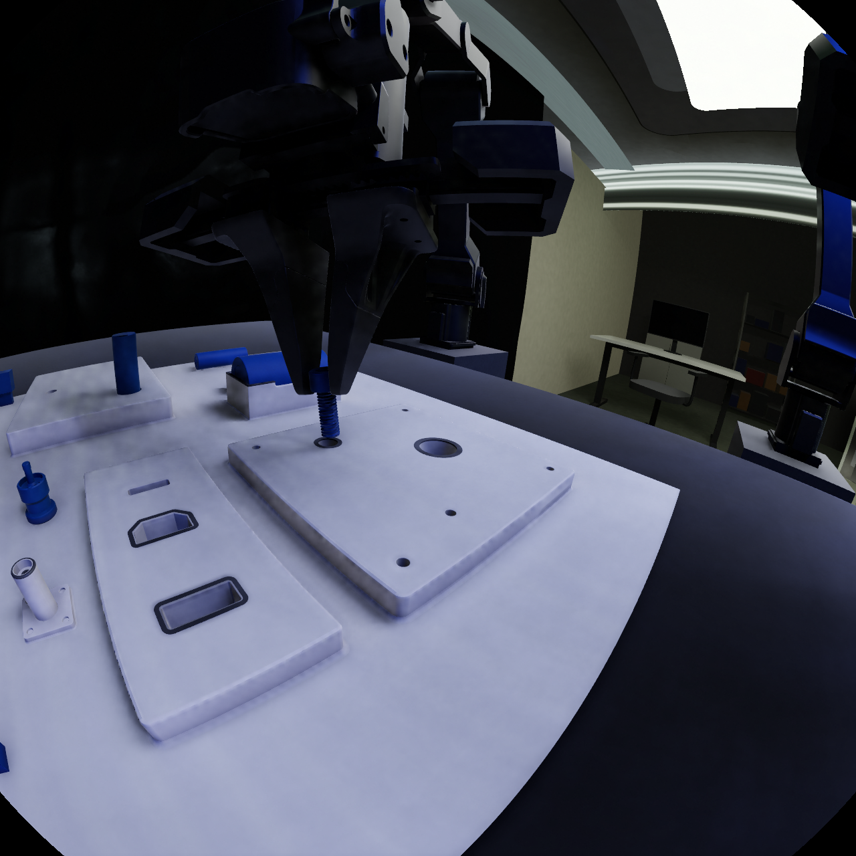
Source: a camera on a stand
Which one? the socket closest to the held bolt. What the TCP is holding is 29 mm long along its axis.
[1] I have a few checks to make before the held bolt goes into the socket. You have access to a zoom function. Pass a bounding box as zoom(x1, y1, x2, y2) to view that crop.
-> zoom(270, 360, 390, 480)
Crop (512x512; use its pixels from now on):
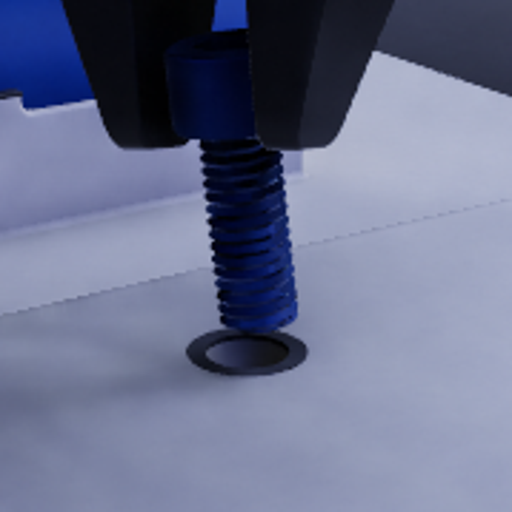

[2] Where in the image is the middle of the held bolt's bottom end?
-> (259, 318)

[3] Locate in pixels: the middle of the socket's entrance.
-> (247, 351)

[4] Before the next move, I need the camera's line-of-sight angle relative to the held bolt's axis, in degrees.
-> 68°

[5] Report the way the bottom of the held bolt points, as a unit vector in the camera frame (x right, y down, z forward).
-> [0.02, 0.93, 0.37]

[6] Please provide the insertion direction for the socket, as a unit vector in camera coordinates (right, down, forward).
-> [-0.10, 0.93, 0.35]

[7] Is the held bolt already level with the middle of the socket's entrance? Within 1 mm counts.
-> No

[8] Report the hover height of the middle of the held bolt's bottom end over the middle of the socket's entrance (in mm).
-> 5.1 mm

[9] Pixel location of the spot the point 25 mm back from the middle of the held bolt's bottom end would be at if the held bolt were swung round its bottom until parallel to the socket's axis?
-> (264, 76)

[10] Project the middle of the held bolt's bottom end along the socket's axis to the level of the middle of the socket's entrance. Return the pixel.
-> (259, 364)

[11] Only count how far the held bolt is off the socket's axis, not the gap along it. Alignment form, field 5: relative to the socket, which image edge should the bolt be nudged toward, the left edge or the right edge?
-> Left edge

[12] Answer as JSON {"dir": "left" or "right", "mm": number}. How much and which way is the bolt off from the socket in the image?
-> {"dir": "right", "mm": 1.3}

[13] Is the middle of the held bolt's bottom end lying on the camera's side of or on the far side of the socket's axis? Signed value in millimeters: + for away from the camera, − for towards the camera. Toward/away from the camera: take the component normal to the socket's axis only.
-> -3.5

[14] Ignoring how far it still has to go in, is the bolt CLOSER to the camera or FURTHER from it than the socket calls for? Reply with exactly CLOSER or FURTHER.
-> CLOSER
